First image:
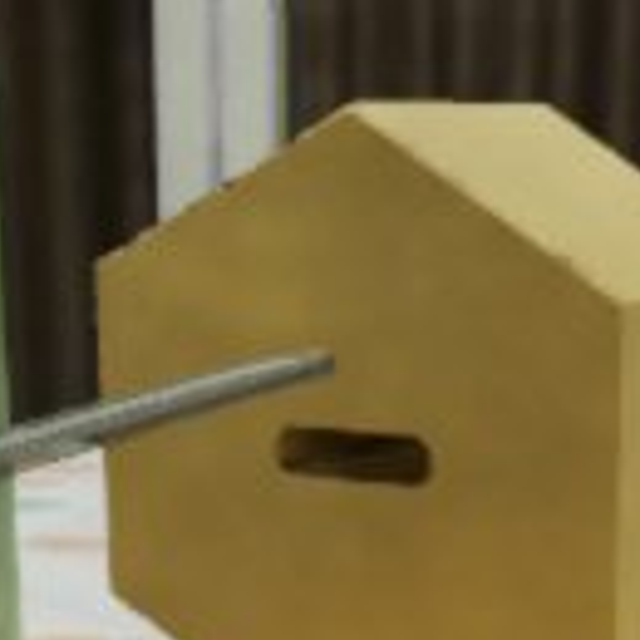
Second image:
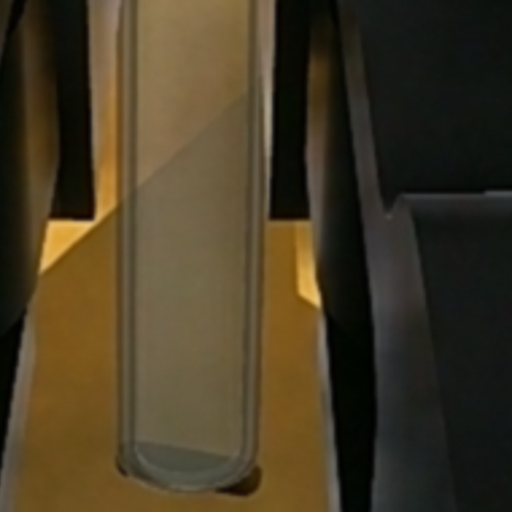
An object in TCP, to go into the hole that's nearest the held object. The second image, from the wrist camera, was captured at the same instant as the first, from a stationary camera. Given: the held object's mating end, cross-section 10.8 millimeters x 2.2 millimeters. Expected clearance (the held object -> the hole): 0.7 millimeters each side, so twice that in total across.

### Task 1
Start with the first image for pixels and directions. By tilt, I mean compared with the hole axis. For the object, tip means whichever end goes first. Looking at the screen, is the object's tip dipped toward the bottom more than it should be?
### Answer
No
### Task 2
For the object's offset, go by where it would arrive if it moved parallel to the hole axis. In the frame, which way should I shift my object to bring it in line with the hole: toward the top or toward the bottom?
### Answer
bottom
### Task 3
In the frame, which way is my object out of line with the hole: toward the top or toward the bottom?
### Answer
top
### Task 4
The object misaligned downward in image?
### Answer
No
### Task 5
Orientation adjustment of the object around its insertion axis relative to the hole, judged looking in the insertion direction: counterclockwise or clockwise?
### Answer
clockwise
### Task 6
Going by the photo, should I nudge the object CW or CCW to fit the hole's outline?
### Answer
Nudge it 12.4° CW.
